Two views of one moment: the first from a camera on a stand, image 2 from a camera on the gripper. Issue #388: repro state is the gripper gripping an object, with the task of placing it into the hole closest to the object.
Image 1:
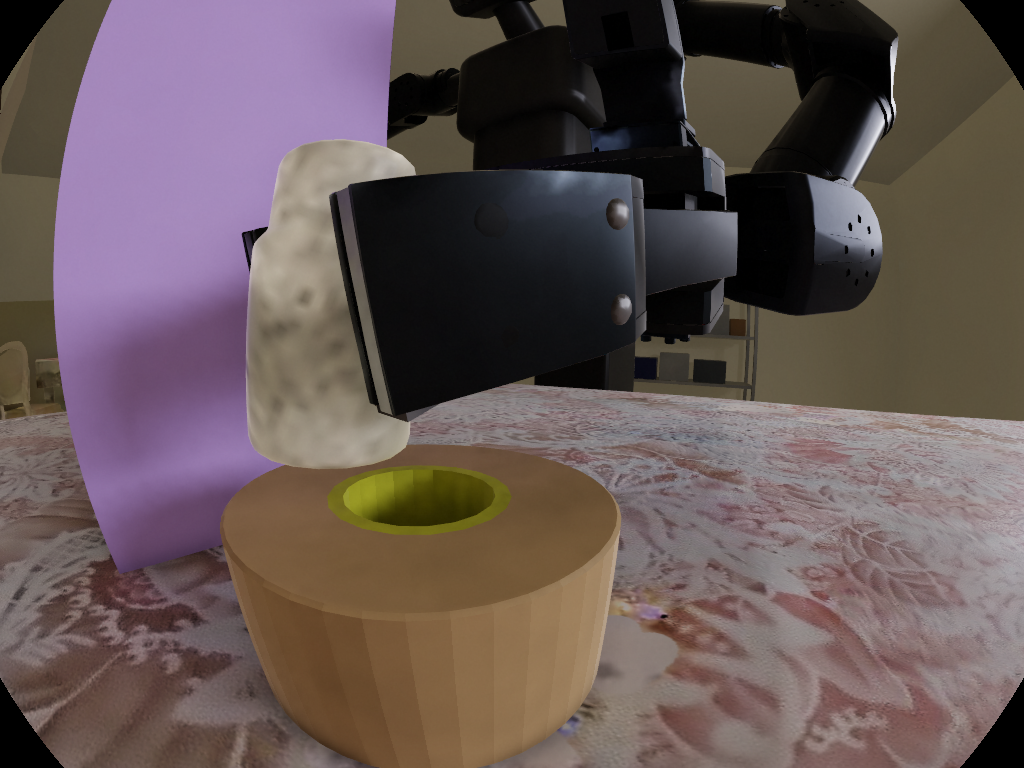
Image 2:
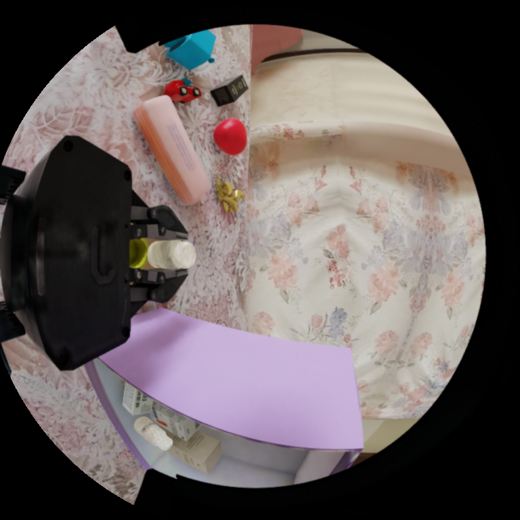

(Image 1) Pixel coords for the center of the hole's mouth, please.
(418, 493)
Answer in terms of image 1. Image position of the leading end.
(329, 443)
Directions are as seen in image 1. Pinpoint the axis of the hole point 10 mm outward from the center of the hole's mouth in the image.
(417, 443)
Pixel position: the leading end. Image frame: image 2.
(157, 254)
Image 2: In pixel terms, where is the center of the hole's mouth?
(134, 253)
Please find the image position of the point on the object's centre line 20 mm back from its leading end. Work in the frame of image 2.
(169, 254)
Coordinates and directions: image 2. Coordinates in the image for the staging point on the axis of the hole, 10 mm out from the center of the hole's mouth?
(139, 253)
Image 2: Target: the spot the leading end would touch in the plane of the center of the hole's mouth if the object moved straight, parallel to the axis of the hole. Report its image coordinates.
(149, 253)
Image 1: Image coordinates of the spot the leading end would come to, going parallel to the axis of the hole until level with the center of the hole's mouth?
(336, 519)
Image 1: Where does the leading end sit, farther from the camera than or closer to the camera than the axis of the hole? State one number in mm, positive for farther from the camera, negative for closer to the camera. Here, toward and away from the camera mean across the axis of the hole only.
-11
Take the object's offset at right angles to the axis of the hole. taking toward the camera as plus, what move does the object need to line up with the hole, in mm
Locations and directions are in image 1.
-11 mm
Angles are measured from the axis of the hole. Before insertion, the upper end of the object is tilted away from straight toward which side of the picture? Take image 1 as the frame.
Right
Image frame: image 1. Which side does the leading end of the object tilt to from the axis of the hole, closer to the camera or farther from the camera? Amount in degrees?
3° farther
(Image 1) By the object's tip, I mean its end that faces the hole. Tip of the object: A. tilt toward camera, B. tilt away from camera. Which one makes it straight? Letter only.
A
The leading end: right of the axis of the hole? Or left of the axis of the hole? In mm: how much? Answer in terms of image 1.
15 mm left
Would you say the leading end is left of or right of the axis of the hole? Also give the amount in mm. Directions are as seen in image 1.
15 mm left
